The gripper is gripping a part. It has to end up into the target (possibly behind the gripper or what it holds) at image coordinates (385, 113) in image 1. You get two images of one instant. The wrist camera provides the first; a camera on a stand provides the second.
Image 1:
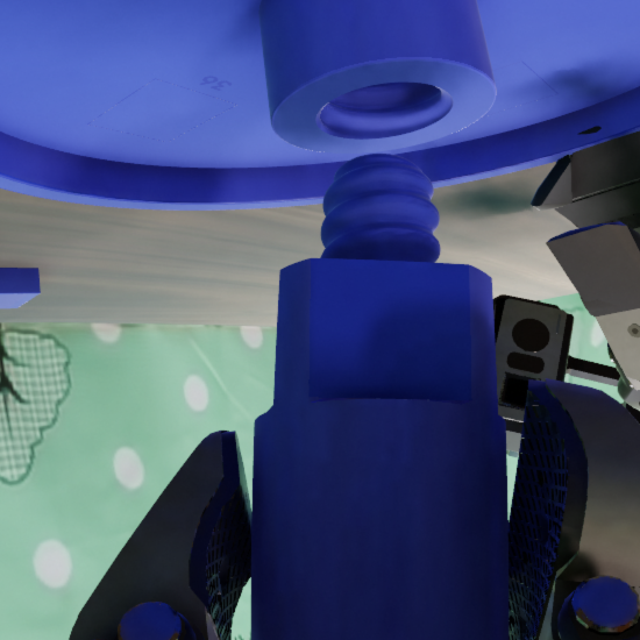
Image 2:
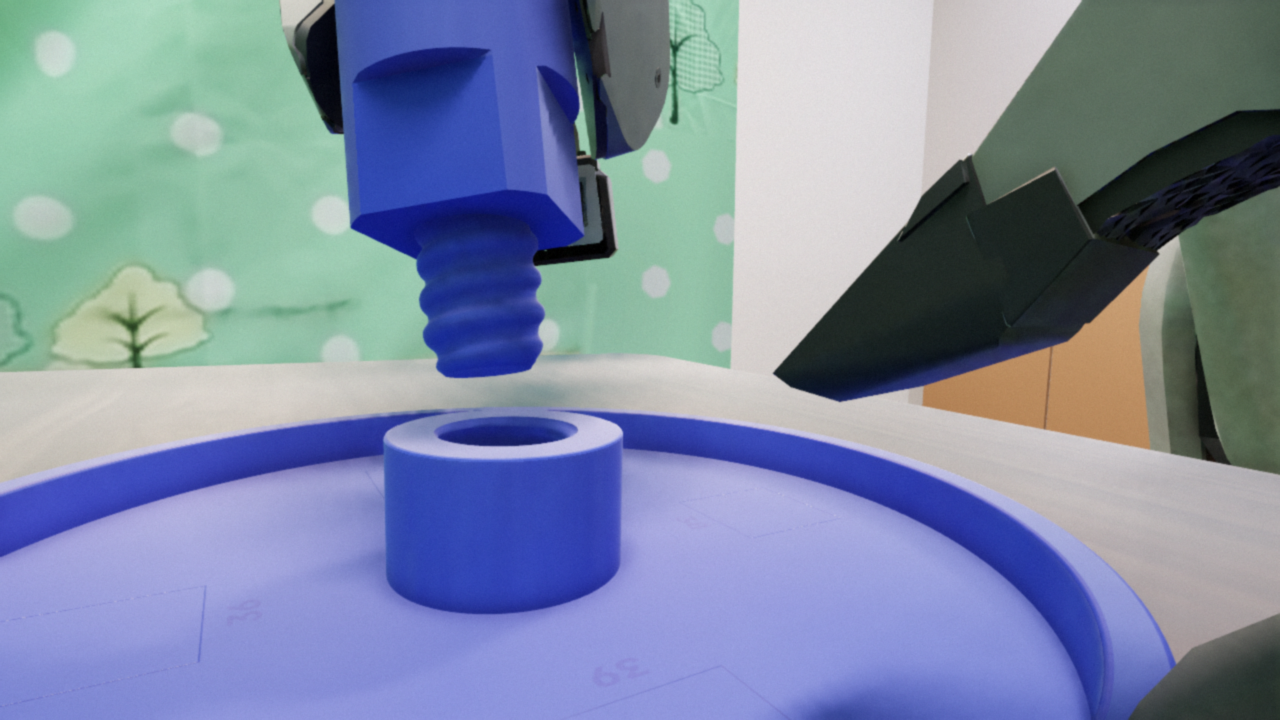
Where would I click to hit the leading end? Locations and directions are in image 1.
(380, 175)

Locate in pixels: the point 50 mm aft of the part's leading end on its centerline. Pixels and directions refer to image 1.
(379, 430)

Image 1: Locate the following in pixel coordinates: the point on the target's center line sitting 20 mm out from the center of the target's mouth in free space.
(401, 209)

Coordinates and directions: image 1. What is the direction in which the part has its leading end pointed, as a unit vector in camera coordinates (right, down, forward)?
[0.00, -0.98, 0.18]

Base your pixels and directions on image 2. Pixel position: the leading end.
(488, 372)

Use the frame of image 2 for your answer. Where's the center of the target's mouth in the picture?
(507, 430)

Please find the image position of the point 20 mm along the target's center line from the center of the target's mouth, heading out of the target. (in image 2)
(507, 323)

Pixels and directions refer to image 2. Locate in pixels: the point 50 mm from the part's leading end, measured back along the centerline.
(464, 108)

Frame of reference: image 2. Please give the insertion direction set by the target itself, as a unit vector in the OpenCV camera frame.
[-0.02, 0.99, 0.11]

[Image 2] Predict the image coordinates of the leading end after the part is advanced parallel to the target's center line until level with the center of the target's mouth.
(488, 434)

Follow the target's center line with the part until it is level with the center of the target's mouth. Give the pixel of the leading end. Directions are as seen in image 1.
(371, 122)

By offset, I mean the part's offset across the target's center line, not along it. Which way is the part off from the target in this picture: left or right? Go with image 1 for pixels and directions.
left

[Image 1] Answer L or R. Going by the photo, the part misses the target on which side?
L

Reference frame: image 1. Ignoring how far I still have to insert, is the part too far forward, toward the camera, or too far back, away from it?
It's too far back.

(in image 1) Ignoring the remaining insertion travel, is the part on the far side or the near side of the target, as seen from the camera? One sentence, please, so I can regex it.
It is on the far side.

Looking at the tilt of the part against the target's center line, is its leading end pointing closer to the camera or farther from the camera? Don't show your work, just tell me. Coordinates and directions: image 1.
Farther

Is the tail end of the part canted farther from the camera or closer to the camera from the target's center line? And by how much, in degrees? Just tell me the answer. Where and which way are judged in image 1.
Closer, 12°

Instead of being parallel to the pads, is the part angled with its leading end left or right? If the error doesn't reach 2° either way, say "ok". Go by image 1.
ok

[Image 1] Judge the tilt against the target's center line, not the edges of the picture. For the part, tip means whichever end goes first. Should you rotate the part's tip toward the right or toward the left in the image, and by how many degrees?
Toward the left, 7°

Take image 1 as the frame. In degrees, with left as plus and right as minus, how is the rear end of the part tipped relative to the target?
+7°

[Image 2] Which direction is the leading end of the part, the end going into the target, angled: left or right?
right

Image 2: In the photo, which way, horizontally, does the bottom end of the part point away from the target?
Right

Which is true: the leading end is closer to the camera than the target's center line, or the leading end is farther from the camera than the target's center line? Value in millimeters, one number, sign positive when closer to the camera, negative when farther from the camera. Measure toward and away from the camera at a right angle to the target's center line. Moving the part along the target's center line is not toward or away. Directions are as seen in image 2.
2.9

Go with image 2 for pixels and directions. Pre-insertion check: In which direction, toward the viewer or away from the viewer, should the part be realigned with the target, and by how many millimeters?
Away from the viewer, 2.9 mm
